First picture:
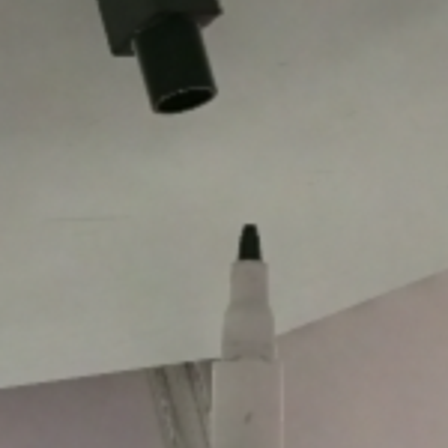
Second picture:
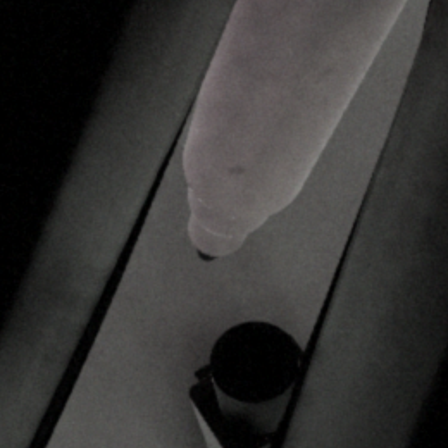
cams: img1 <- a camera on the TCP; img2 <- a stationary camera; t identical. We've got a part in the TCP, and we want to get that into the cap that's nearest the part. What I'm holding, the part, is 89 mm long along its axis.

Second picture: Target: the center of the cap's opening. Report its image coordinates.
[253, 360]
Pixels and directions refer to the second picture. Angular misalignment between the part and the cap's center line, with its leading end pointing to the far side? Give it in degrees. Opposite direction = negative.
9.3
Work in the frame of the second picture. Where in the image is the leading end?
[207, 252]
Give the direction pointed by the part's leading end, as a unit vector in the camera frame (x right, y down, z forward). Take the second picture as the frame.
[0.00, 0.31, 0.95]
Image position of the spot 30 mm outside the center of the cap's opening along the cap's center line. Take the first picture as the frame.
[246, 317]
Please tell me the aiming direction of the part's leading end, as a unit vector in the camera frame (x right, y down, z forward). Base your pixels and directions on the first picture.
[0.01, -1.00, 0.08]
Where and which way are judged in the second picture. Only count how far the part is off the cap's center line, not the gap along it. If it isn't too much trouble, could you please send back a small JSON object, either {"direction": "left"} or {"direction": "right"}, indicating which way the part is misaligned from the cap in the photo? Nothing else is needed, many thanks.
{"direction": "left"}
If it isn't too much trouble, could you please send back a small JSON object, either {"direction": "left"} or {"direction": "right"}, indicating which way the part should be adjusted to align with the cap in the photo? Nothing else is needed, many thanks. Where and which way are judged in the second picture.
{"direction": "right"}
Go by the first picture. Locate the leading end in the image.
[250, 224]
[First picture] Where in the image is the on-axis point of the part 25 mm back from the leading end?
[247, 416]
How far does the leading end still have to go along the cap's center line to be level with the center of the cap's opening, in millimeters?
18.0 mm
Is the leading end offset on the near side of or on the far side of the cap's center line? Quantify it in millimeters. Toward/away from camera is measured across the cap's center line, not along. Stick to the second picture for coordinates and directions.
far side, 3.9 mm
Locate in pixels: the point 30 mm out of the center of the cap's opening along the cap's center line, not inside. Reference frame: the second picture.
[224, 218]
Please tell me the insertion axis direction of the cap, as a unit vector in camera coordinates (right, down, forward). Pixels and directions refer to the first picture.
[-0.27, -0.96, 0.07]
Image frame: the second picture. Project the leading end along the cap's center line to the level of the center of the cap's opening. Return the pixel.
[226, 332]
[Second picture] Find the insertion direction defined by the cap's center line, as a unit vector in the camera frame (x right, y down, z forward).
[0.26, 0.41, 0.87]
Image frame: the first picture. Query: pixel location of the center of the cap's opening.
[184, 101]
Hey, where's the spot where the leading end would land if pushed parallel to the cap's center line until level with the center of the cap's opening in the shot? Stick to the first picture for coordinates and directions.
[213, 98]
